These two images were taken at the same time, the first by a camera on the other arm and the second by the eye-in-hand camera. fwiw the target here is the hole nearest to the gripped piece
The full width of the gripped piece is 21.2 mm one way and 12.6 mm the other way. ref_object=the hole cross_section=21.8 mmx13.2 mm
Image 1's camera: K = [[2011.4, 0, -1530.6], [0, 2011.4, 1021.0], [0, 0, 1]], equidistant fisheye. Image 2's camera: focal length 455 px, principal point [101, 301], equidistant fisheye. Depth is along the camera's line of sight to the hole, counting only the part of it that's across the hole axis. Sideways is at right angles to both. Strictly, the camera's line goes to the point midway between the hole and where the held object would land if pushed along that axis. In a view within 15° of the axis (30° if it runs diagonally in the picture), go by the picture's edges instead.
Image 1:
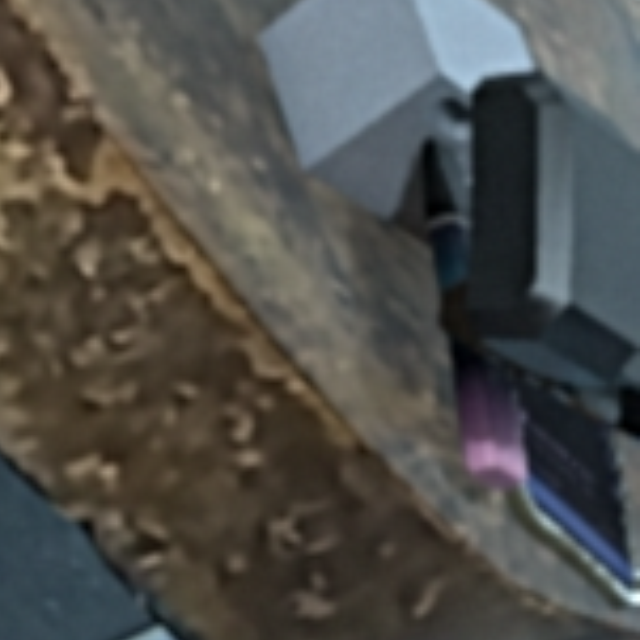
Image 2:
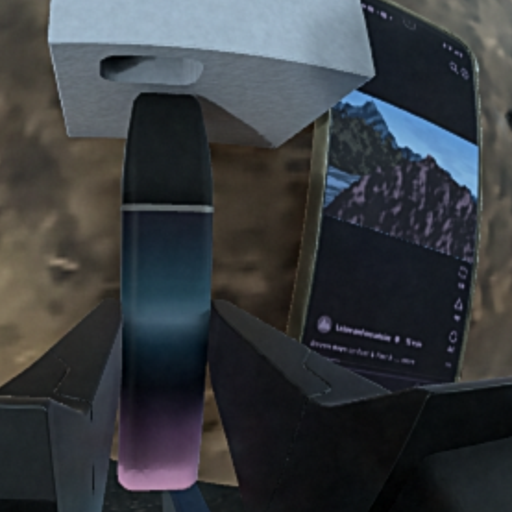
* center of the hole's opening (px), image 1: [454, 118]
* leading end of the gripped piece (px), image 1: [438, 146]
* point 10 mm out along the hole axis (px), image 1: [464, 148]
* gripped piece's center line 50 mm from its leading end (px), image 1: [471, 310]
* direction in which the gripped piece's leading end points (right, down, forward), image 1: [0.12, -0.99, 0.04]
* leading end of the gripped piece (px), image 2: [166, 95]
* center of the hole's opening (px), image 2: [150, 70]
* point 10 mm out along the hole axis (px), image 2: [151, 112]
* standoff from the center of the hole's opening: 0.8 mm
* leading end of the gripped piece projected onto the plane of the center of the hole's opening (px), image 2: [166, 92]
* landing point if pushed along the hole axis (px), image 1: [437, 143]

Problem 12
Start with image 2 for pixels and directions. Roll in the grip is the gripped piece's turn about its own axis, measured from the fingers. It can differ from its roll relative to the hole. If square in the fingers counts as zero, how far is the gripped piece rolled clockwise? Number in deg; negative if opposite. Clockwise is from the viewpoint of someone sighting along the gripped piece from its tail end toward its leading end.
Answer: 1.4

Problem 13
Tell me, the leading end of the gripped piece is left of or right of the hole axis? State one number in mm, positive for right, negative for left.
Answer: 3.4

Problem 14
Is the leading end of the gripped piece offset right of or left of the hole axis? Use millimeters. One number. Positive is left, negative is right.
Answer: -3.4

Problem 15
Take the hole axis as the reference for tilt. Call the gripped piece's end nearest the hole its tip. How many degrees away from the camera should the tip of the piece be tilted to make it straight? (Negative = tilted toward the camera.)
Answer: 7.3°

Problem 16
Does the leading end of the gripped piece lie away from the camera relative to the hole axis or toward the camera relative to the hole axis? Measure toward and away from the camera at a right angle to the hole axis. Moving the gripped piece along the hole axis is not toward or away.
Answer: away

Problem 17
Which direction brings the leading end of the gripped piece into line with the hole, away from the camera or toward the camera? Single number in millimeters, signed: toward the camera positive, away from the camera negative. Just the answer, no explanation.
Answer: 12.0
